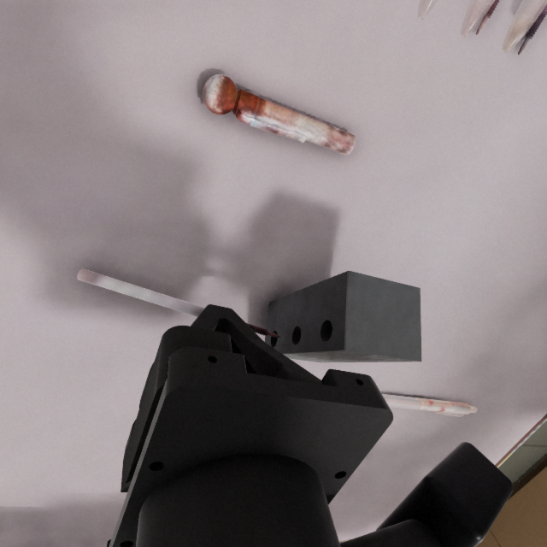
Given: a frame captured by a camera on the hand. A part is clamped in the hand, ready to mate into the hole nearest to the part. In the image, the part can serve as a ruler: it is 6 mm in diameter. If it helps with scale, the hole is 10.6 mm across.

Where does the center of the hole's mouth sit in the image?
x=296, y=335

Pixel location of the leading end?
x=280, y=337

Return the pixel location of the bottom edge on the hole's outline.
x=295, y=345

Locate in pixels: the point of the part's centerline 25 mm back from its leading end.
x=238, y=323

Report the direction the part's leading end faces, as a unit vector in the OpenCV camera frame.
[0.93, 0.32, 0.18]

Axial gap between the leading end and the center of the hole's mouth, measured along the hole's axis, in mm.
7.1 mm

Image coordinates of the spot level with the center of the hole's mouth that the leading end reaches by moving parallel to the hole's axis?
x=291, y=338

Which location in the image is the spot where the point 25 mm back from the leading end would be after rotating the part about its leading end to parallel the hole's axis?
x=238, y=330

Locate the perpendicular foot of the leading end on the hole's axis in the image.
x=285, y=333

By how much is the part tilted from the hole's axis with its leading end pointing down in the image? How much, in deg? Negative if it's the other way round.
8

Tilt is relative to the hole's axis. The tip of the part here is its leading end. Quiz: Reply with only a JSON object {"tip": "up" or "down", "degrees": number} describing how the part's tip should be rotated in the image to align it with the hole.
{"tip": "up", "degrees": 8}

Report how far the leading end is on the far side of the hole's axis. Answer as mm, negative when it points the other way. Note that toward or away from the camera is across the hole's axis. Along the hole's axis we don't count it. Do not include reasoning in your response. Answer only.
5.9

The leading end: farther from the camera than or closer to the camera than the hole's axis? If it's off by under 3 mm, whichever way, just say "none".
Farther

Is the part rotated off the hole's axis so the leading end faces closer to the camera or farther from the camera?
Closer

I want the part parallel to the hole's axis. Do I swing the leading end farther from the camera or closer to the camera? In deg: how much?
10° farther

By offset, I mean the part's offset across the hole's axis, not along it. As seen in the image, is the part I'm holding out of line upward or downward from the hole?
downward
